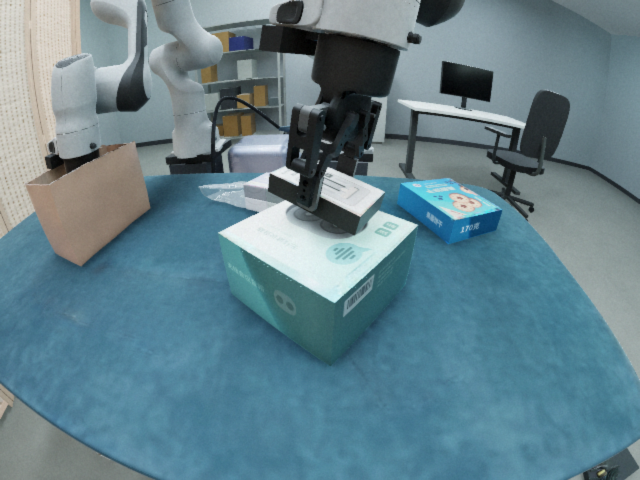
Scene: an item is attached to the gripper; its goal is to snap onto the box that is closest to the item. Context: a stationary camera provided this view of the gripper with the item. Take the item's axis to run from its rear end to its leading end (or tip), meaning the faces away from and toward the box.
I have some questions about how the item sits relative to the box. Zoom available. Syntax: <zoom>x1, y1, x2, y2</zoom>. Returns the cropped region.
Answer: <zoom>140, 30, 500, 390</zoom>
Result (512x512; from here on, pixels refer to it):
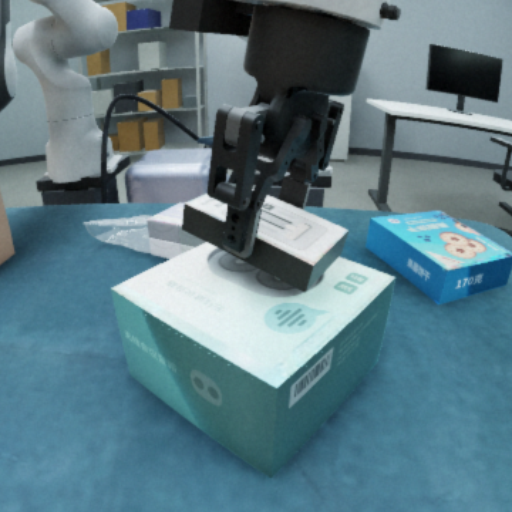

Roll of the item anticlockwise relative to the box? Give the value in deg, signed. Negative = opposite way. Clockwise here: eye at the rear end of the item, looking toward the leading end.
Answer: 8

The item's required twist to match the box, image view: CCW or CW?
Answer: CW

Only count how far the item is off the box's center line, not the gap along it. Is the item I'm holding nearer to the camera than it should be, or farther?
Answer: It's farther than it should be.

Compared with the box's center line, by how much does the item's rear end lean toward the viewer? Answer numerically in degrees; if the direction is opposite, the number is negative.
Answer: 5

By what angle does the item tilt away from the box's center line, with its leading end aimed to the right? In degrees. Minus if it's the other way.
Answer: -10

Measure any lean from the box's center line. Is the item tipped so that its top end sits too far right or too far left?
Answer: right

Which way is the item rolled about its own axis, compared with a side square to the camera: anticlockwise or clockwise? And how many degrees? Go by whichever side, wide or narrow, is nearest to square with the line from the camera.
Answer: Clockwise, 25°

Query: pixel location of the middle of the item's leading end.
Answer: (262, 242)

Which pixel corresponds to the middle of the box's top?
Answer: (257, 281)

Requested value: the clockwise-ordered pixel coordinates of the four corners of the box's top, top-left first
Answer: (109, 288), (245, 223), (397, 276), (278, 389)

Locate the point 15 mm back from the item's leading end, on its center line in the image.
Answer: (266, 225)

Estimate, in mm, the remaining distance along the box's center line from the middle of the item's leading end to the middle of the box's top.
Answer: 23.7 mm

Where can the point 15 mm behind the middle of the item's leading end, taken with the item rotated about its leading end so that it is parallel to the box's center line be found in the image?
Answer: (262, 224)

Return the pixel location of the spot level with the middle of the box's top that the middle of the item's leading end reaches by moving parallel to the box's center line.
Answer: (262, 268)
